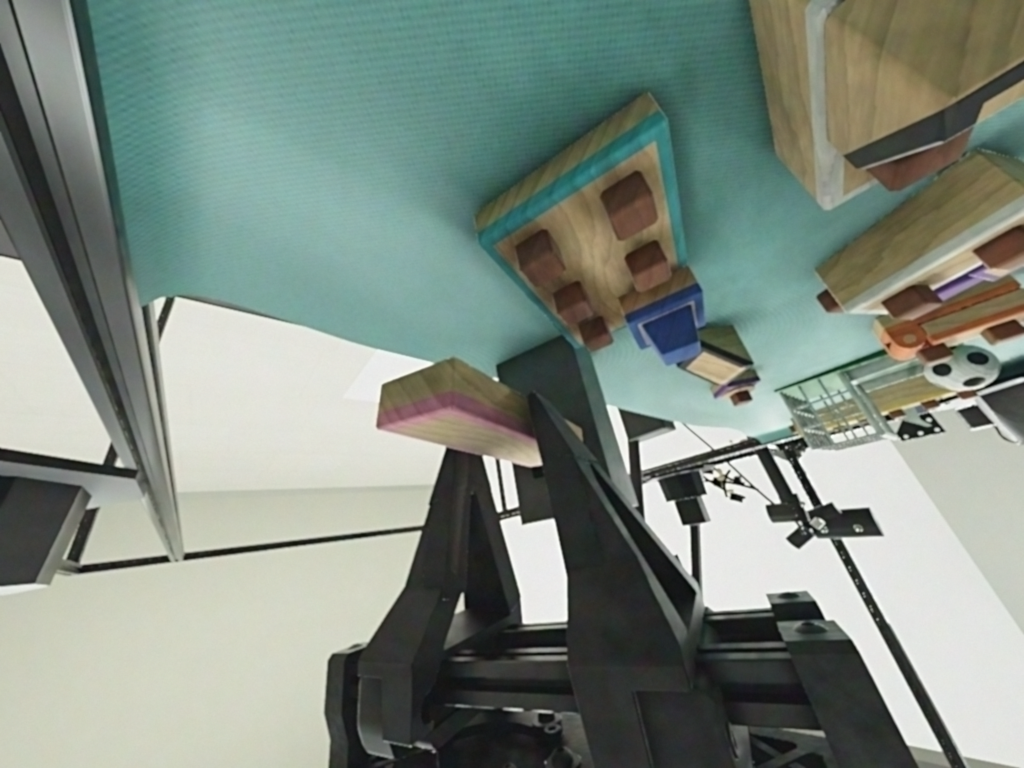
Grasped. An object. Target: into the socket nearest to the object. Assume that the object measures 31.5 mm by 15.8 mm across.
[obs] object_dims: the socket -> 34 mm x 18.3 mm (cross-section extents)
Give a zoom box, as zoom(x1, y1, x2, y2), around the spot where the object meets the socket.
zoom(360, 310, 630, 580)
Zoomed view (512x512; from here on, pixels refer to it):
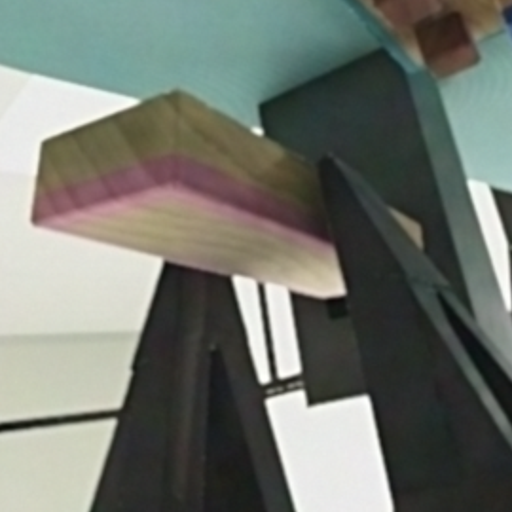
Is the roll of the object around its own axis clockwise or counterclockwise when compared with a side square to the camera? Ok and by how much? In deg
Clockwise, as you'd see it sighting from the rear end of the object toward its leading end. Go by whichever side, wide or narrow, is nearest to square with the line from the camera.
Counterclockwise, 27°
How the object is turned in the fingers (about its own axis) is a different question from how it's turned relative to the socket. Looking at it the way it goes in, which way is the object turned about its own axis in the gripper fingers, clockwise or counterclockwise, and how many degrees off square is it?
7° clockwise
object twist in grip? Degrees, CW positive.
+7°
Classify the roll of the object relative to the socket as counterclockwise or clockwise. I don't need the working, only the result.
Clockwise
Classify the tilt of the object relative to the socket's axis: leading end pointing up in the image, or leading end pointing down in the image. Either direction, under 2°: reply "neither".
neither
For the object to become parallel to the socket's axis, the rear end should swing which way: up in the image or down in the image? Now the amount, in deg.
Down, 1°
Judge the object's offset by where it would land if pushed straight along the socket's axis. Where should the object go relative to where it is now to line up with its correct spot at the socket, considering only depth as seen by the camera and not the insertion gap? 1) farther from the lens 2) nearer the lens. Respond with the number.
1
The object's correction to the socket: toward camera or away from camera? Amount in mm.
Away from camera, 3 mm.
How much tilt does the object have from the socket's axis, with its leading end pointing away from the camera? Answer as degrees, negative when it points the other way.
-1
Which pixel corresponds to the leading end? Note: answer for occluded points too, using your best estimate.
[369, 261]
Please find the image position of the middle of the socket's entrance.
[373, 275]
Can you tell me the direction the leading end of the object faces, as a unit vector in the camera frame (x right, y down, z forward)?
[0.53, 0.31, 0.79]
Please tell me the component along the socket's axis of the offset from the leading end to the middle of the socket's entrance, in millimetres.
12 mm
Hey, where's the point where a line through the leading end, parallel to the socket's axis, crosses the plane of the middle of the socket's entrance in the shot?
[386, 266]
